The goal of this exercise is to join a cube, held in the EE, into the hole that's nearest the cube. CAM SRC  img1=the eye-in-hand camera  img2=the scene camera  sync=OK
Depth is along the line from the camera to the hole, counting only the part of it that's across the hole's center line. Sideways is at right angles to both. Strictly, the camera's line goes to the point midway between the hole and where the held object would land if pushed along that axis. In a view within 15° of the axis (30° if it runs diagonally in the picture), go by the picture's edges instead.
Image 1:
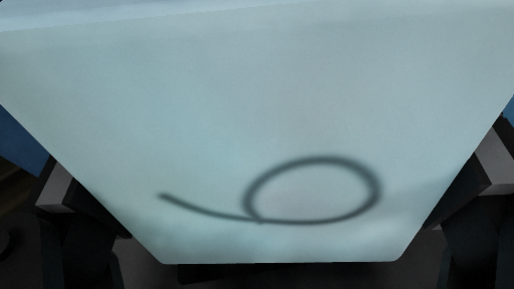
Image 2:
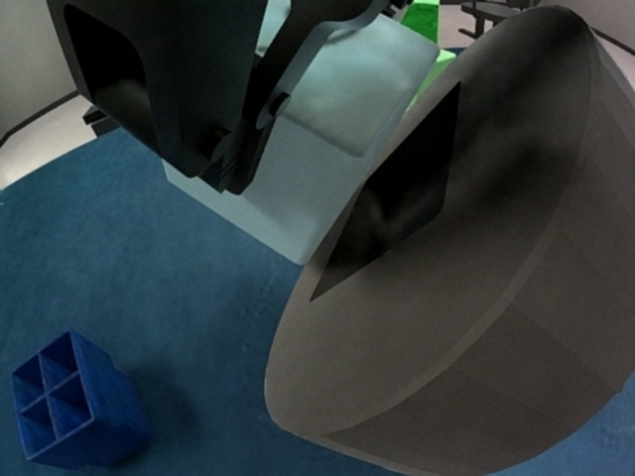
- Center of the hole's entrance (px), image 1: (263, 175)
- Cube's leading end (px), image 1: (272, 169)
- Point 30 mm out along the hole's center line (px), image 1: (248, 133)
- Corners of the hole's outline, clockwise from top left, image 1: (184, 127), (325, 96), (386, 250), (176, 286)
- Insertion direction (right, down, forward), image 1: [0.19, 0.56, 0.80]
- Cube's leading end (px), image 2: (373, 159)
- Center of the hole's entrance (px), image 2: (387, 190)
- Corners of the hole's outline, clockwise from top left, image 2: (461, 78), (441, 213), (307, 303), (364, 181)
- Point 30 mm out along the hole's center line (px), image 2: (316, 142)
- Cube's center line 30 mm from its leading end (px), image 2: (302, 116)
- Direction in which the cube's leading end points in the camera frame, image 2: [0.84, 0.55, -0.04]
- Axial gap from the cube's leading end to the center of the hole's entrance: 10.2 mm
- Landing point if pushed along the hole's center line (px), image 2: (396, 176)
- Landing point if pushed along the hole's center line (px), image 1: (276, 181)
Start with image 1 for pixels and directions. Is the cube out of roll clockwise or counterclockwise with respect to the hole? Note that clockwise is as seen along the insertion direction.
Clockwise
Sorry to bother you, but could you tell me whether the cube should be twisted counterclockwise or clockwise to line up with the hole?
Counterclockwise
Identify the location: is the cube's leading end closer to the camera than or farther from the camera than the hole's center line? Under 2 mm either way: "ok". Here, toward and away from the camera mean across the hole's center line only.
Closer
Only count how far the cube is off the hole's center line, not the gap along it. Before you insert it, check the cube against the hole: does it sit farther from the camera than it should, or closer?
Closer
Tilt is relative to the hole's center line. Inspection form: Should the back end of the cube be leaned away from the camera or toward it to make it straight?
The back end should be leaned 7.3° toward the camera.
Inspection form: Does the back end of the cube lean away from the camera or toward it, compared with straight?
The back end leans 7.3° away from the camera.
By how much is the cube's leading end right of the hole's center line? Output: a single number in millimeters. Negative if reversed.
4.3
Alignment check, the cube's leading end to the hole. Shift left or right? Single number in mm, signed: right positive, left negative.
-4.3
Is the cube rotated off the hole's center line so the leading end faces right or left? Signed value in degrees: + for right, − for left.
-7.4
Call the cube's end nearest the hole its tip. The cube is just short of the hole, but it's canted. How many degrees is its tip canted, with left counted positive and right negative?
+7.4°
